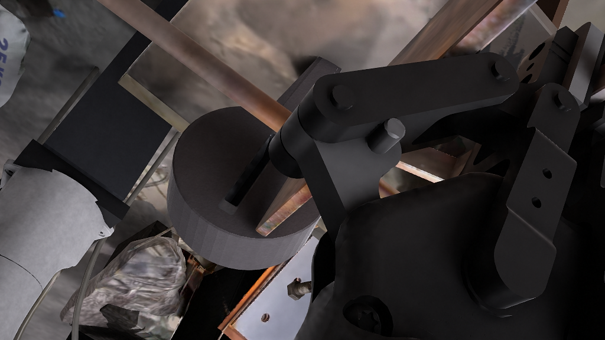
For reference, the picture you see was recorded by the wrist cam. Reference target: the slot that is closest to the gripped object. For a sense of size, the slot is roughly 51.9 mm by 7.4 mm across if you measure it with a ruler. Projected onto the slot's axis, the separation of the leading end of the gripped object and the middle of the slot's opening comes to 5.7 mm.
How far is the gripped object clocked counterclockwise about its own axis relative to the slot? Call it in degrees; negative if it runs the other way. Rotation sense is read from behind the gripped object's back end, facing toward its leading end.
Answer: 0.4
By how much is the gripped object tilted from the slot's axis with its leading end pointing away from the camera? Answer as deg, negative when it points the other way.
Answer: 8.2
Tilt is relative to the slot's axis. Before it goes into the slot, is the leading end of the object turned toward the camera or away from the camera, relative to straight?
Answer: away
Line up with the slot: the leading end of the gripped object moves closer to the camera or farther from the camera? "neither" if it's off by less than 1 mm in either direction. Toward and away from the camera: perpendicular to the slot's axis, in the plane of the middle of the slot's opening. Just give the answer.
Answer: Farther
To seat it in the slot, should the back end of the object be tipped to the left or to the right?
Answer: left
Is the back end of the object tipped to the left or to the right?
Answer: right
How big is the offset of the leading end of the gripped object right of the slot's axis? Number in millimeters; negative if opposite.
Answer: 18
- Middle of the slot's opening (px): [255, 167]
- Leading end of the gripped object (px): [284, 194]
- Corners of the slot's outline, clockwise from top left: [272, 132], [283, 139], [236, 207], [223, 199]
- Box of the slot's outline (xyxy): [223, 132, 283, 207]
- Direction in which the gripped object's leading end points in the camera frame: [-0.37, 0.39, 0.84]
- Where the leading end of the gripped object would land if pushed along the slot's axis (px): [281, 200]
